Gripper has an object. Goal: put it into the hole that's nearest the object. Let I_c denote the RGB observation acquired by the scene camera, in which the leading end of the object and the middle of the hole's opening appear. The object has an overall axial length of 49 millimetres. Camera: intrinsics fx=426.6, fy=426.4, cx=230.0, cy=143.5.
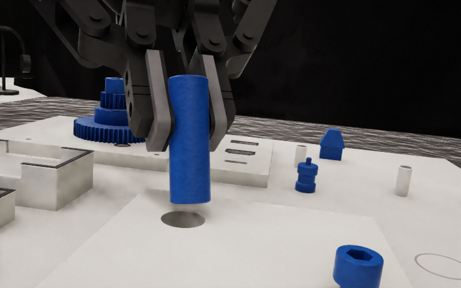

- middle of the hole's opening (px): (183, 218)
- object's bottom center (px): (190, 202)
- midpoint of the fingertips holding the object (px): (184, 126)
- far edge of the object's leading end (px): (190, 200)
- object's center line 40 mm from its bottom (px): (188, 100)
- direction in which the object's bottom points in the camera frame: [0.02, 1.00, -0.05]
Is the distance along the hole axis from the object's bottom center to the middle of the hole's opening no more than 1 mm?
no
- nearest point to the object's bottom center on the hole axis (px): (184, 204)
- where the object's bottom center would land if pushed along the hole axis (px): (189, 216)
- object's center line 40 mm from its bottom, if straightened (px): (198, 100)
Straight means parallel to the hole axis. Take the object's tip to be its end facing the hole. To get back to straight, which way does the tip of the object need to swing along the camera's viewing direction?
Away from the camera
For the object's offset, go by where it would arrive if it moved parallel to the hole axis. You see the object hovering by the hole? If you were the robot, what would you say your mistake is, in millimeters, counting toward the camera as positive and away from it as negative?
-2.3 mm
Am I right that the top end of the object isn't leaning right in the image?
Yes
